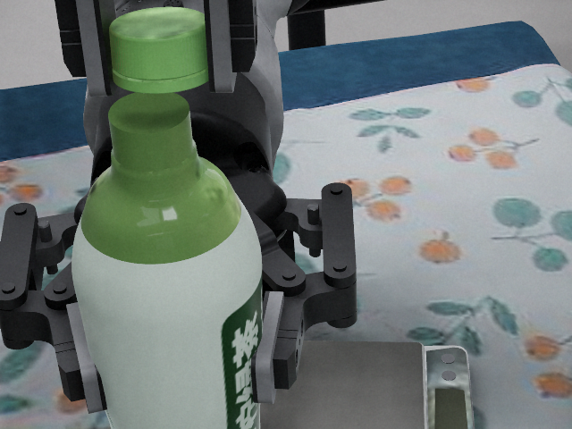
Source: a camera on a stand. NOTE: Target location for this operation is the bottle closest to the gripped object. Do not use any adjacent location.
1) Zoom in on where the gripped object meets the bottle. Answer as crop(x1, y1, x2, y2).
crop(70, 0, 290, 220)
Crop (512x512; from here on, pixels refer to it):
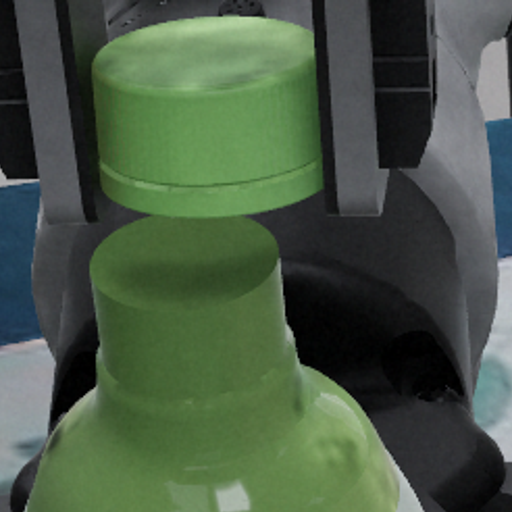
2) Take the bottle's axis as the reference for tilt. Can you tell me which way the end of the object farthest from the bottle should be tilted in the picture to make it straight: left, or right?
Left
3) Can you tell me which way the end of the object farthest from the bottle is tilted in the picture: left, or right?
Right
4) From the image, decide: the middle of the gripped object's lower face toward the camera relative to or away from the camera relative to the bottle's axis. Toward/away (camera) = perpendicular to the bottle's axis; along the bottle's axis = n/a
Toward
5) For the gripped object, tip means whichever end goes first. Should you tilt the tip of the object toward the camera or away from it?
away
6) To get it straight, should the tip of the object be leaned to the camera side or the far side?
Lean it 10.2° to the far side.
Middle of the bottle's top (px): (184, 258)
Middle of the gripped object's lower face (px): (219, 175)
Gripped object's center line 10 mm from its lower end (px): (213, 101)
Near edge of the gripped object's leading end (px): (226, 218)
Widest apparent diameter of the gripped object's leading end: 238 px
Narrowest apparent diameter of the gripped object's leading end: 83 px
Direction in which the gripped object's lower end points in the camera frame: [0.04, 0.89, 0.44]
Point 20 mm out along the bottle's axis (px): (167, 128)
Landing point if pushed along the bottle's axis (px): (232, 281)
